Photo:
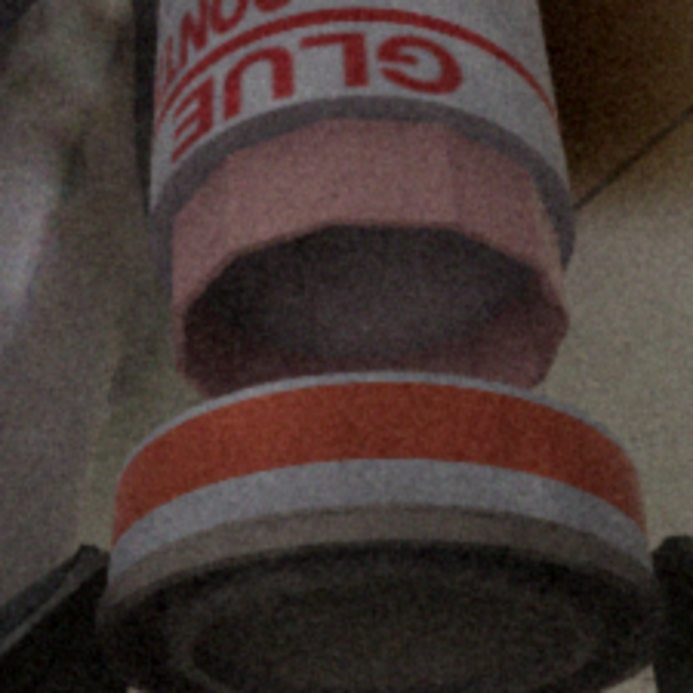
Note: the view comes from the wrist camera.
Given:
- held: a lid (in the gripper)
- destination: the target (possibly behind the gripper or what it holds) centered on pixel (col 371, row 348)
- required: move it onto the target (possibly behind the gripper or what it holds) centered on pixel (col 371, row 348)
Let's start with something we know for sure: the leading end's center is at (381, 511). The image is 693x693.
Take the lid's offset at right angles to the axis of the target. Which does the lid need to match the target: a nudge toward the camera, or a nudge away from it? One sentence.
It needs a nudge away from the camera.

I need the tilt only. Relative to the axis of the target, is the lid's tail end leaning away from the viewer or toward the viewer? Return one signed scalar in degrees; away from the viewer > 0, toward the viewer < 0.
0

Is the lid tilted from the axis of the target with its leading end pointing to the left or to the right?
Right

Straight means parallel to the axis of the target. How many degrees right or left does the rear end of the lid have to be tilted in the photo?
2° right.

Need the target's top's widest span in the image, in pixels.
396 px

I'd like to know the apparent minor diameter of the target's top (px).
225 px

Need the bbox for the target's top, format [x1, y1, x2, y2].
[171, 217, 567, 444]

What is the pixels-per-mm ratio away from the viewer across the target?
3.7

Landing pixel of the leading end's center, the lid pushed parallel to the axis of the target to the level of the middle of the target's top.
(368, 304)
